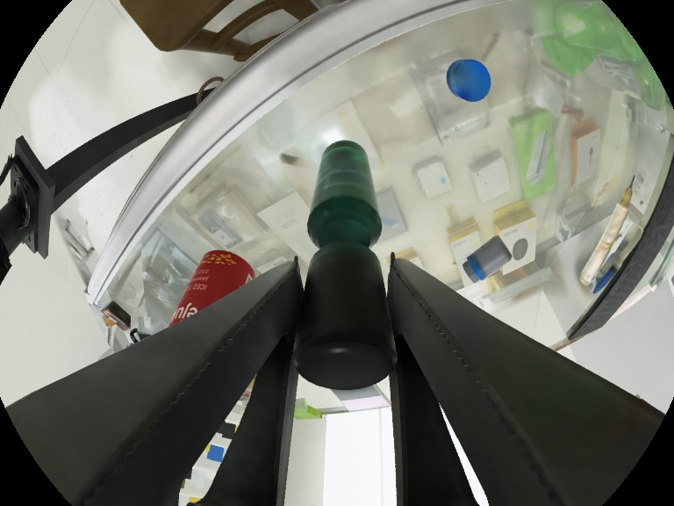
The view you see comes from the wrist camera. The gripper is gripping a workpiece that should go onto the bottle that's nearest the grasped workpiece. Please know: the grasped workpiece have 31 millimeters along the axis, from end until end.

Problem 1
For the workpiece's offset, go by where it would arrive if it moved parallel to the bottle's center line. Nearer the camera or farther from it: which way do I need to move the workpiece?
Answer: Farther from it.
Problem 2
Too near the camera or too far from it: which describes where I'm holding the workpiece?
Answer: Too near the camera.
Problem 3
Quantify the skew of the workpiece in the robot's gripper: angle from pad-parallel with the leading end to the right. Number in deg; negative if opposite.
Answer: 0
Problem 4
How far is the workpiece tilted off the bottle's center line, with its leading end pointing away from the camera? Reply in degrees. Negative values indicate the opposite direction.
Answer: 9
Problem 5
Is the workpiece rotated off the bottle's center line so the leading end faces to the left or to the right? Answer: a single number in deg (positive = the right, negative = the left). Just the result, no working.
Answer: 0
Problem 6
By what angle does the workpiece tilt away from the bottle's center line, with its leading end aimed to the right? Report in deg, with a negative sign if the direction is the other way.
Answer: 0
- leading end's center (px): [344, 272]
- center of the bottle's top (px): [344, 240]
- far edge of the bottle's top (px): [344, 261]
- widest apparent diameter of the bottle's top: 57 px
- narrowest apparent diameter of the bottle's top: 44 px
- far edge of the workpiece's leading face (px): [344, 299]
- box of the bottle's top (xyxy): [316, 217, 372, 261]
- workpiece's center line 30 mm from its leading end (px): [344, 363]
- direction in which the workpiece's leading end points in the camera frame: [0.03, -0.55, 0.84]
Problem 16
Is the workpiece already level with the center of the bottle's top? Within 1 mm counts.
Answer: no
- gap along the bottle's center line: 20 mm
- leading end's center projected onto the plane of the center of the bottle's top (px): [345, 229]
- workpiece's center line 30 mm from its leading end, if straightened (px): [343, 373]
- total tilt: 9°
